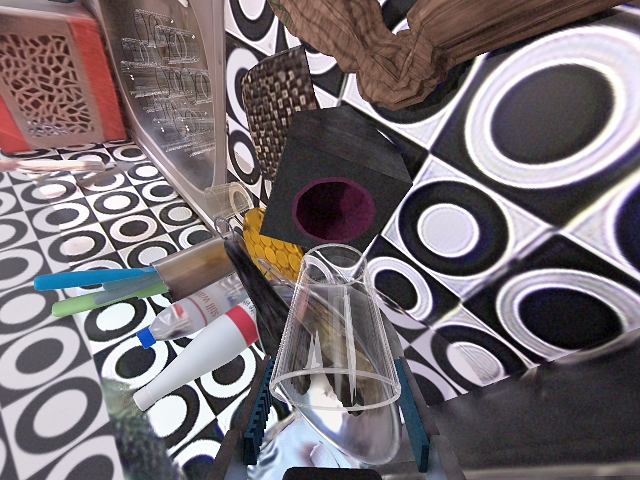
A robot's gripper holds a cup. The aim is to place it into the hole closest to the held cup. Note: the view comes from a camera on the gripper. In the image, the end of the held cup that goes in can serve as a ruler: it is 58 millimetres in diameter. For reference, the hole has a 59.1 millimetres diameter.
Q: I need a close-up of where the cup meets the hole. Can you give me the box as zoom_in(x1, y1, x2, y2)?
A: zoom_in(130, 100, 510, 480)
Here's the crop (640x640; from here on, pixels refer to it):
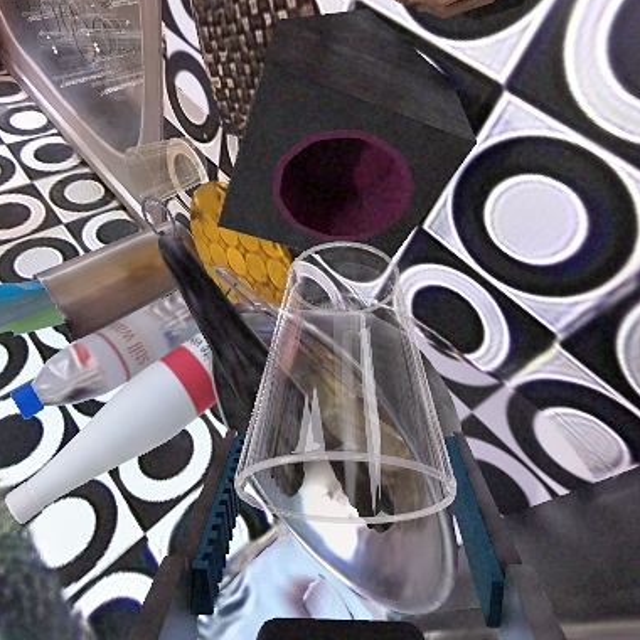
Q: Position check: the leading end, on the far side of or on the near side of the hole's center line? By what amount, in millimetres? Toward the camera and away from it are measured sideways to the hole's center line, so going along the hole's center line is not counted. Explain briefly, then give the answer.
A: Leading end at x=343, y=280, hole at x=341, y=191
Gap along the axis ≈ 31.9 mm
Pushed straight in, it lands at x=343, y=232
Its miss has a component of 40.9 px to the far side
Scale that way ≈ 1.53 px/mm
Offset = 40.9 / 1.53 = 26.7 mm
Answer: Far side, 26.7 mm
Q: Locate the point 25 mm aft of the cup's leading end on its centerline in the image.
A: x=343, y=325
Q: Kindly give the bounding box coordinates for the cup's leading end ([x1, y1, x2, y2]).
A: [287, 240, 400, 313]
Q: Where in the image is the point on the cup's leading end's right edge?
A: x=399, y=280
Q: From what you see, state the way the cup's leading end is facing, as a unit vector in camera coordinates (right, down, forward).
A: [0.04, -0.70, 0.71]
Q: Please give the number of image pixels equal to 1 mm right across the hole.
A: 2.1
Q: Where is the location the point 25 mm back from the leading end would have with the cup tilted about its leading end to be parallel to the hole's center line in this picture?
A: x=343, y=325
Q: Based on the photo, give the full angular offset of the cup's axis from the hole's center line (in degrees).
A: 0°
